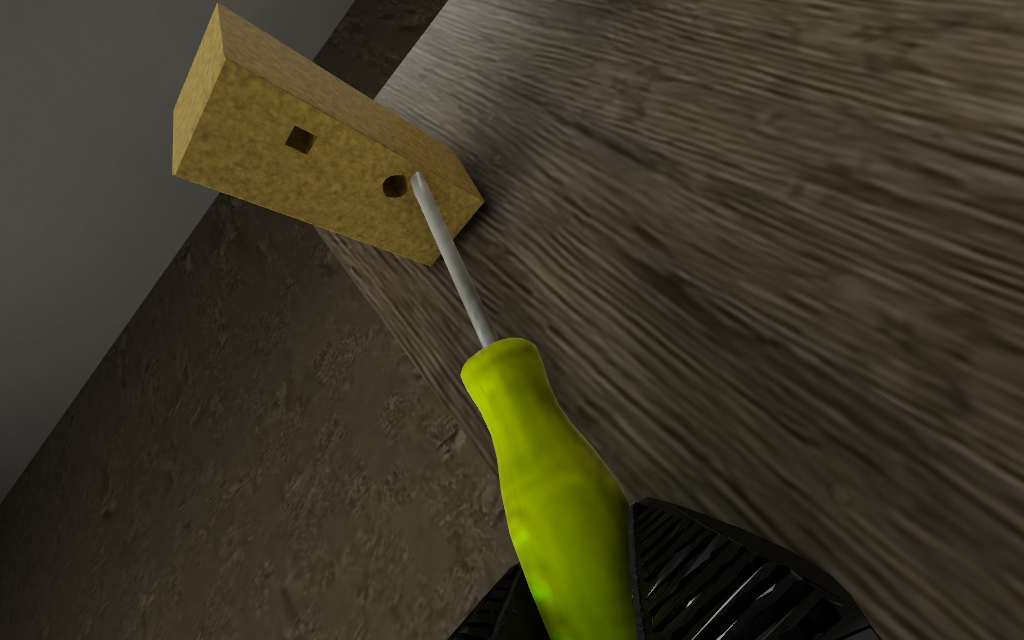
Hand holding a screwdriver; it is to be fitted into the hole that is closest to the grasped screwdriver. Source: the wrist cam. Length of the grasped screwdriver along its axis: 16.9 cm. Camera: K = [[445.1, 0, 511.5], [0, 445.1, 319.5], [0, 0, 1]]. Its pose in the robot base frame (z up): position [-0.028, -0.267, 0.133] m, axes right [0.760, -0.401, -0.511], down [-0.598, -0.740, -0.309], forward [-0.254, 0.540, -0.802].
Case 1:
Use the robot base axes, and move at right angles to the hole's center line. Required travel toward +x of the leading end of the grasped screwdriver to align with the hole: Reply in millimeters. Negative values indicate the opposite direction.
-8.6
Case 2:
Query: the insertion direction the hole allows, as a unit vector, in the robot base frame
[0.00, 1.00, 0.00]
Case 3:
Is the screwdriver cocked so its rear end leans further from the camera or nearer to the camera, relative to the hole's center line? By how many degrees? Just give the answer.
further, 6 deg
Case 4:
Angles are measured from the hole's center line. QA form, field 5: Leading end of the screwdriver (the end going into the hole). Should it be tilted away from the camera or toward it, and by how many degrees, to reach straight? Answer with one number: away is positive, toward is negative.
6°
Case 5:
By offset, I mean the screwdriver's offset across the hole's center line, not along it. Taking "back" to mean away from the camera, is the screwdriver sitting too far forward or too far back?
too far forward
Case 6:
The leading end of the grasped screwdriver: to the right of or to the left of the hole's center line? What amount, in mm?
right, 7.7 mm
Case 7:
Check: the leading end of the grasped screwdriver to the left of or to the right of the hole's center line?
right
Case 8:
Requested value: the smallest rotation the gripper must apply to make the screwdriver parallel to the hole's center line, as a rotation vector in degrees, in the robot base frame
[-5, 0, 4]
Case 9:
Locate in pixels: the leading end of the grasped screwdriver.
x=414, y=175
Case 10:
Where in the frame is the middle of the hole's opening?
x=395, y=186
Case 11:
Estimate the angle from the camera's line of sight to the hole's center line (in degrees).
36 deg
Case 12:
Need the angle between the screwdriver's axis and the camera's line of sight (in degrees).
42 deg
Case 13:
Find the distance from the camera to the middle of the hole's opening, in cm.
17.2 cm
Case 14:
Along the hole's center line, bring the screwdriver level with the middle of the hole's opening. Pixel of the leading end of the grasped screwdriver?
x=411, y=169
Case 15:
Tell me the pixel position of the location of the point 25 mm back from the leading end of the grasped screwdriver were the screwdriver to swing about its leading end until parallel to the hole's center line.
x=436, y=219
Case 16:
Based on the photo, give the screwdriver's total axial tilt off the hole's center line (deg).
6 deg
